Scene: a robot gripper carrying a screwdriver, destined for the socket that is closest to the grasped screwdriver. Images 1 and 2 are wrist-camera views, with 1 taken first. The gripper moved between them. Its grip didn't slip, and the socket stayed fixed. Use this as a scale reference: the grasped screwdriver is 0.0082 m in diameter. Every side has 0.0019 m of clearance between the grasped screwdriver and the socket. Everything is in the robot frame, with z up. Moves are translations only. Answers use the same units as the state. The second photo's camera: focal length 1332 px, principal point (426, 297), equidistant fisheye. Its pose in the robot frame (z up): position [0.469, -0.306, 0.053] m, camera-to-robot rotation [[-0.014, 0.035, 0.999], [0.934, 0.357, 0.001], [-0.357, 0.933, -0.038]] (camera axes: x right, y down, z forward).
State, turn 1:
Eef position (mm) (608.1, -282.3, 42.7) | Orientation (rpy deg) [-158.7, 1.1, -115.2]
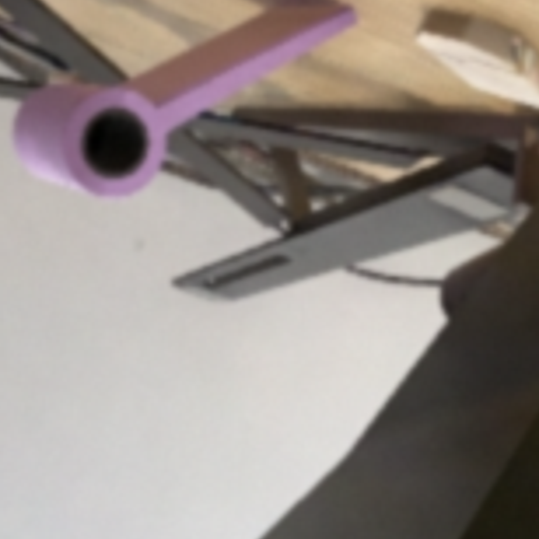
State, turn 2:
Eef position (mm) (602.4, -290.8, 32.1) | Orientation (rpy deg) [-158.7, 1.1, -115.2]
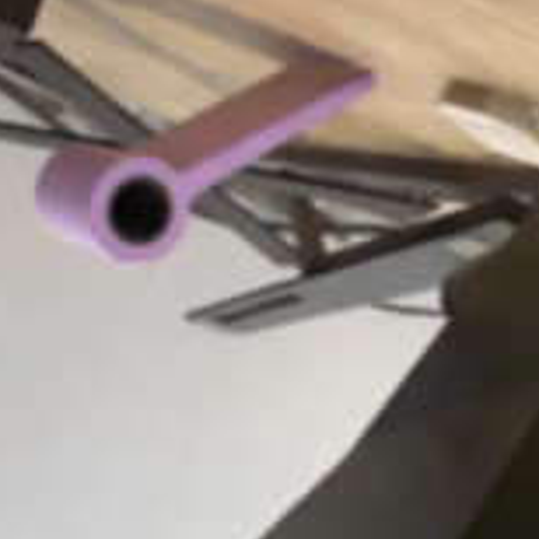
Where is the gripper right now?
(602.4, -290.8, 32.1)
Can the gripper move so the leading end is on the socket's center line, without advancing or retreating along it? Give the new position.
(606.6, -284.6, 33.4)
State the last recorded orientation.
[-158.7, 1.1, -115.2]
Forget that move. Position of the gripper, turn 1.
(608.1, -282.3, 42.7)
